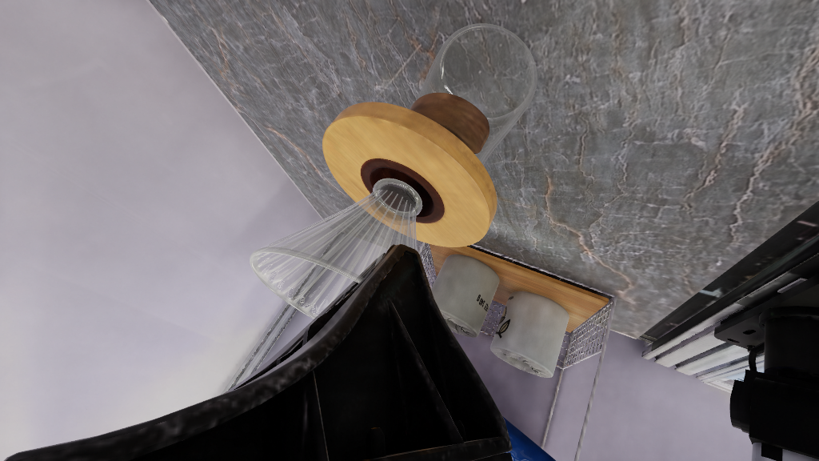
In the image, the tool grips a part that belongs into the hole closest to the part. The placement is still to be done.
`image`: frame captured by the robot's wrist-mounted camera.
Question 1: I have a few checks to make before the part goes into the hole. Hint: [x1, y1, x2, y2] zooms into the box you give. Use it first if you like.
[270, 150, 470, 350]
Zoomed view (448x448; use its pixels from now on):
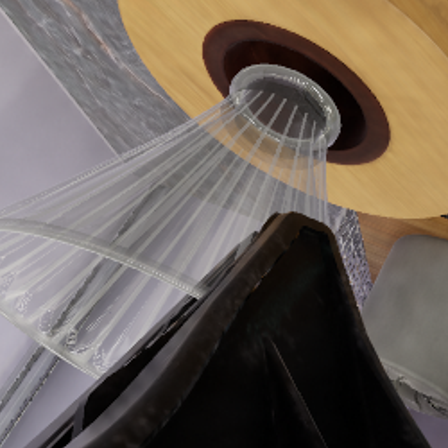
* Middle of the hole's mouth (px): [293, 99]
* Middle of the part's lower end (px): [286, 106]
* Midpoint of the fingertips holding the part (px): [252, 225]
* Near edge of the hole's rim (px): [316, 63]
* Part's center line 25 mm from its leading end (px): [250, 173]
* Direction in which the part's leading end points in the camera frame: [0.36, -0.76, 0.54]
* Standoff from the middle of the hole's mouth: 5.1 mm
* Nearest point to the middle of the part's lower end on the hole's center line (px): [284, 112]
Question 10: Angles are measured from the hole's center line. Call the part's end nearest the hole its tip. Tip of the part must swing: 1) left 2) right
2
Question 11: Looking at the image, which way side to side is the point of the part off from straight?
Left
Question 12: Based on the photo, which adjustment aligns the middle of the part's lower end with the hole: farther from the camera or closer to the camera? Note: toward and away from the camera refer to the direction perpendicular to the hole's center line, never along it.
Farther
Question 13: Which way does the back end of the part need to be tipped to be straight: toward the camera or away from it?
The back end needs to be tipped away from the camera.
